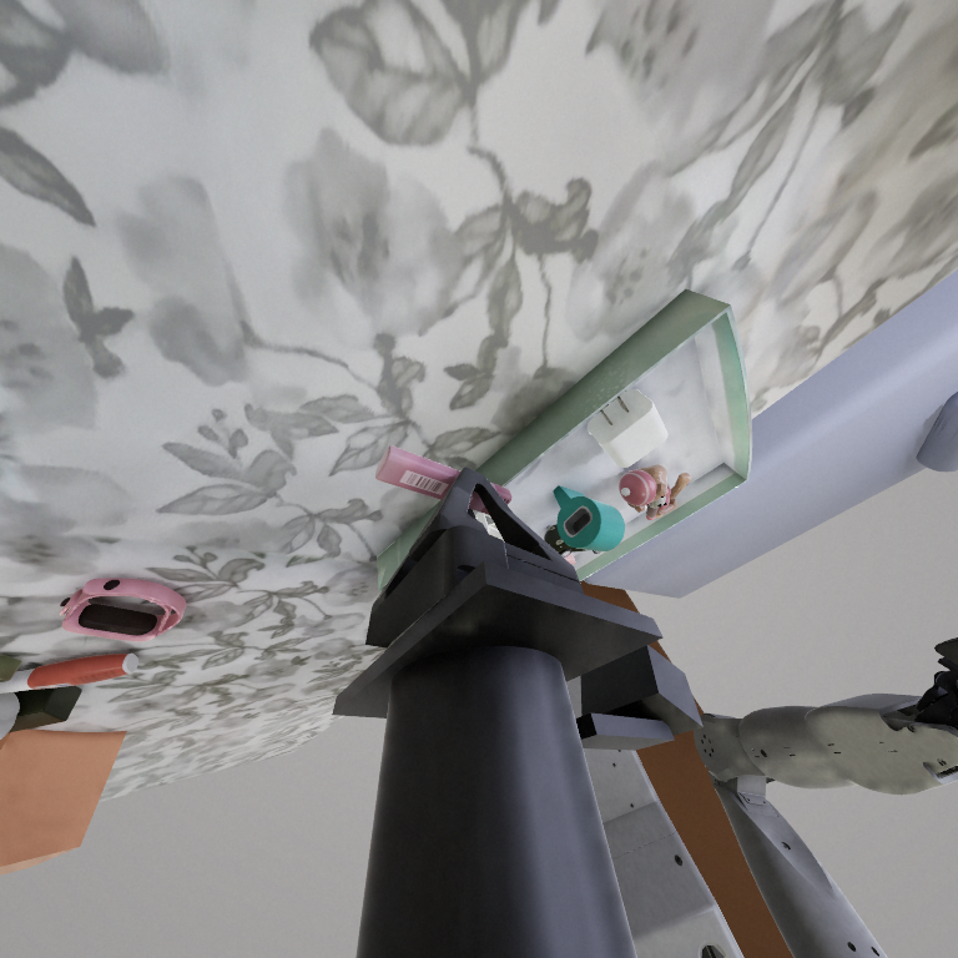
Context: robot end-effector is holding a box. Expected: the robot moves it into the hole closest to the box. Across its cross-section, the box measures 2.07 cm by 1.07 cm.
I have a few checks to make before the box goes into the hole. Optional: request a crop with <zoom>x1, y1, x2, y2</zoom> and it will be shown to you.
<zoom>420, 380, 660, 620</zoom>
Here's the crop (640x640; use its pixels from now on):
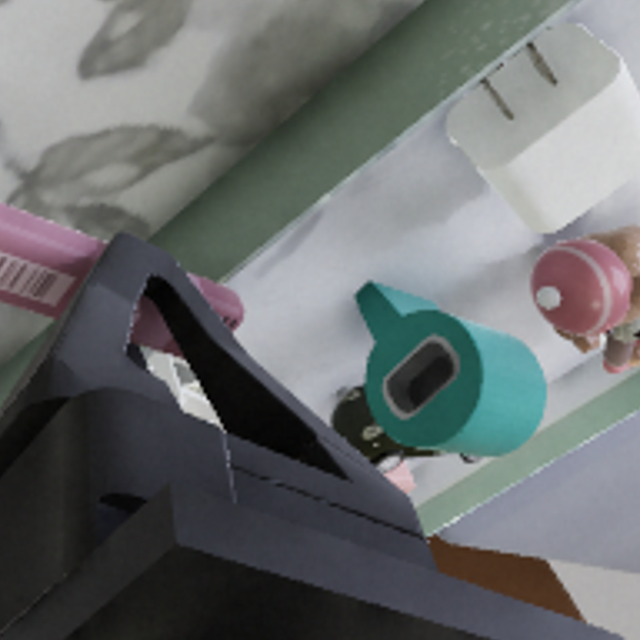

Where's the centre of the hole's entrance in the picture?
(419, 377)

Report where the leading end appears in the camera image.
(222, 329)

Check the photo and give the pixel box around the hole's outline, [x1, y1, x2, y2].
[387, 341, 453, 412]

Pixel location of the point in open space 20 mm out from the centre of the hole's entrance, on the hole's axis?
(377, 367)

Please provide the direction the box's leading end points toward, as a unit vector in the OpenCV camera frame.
[0.81, 0.31, 0.49]

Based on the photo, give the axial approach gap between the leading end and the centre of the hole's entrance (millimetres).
82.4 mm

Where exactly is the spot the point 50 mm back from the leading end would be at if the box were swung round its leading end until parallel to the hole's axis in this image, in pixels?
(39, 285)

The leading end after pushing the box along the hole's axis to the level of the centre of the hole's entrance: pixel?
(427, 378)

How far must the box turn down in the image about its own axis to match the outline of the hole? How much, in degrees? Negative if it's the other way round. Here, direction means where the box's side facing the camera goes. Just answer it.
-2

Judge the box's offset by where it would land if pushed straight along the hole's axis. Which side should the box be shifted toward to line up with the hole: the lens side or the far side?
the far side

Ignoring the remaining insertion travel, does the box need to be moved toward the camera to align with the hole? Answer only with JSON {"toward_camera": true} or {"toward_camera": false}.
{"toward_camera": false}

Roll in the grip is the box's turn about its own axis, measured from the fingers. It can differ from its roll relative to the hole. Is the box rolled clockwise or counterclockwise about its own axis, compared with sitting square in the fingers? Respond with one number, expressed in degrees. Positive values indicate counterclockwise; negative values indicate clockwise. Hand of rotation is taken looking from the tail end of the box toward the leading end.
0

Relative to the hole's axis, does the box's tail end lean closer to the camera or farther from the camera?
farther

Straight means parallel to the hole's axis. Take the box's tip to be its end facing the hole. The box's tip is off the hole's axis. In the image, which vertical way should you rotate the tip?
Up
